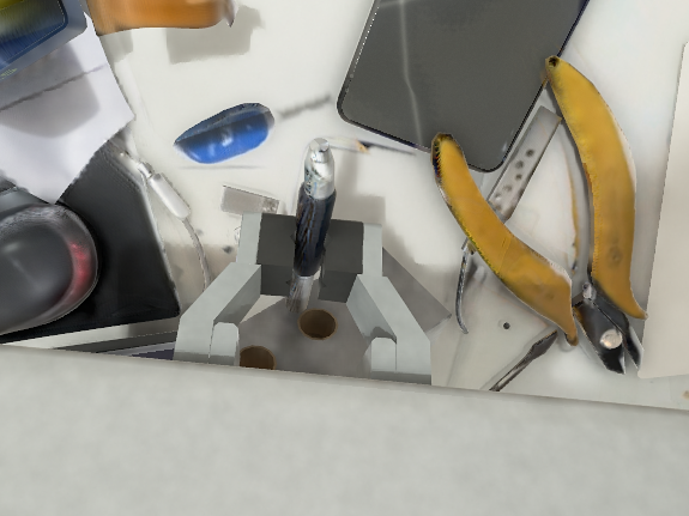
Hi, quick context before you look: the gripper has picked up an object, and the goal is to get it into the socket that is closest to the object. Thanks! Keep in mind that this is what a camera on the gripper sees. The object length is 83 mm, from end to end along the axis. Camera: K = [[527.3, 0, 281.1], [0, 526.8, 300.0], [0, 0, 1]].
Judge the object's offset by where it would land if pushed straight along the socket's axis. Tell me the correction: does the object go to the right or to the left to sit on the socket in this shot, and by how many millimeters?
To the right, 9 millimeters

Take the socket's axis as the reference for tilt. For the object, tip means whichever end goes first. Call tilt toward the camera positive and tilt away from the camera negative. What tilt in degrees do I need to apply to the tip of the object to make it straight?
+9°

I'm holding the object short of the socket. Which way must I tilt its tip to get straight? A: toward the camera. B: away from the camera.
A

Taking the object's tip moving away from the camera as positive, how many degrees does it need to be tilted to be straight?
-9°

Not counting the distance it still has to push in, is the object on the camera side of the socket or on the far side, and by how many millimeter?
On the far side, 3 mm.

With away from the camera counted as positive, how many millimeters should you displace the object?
-3 mm
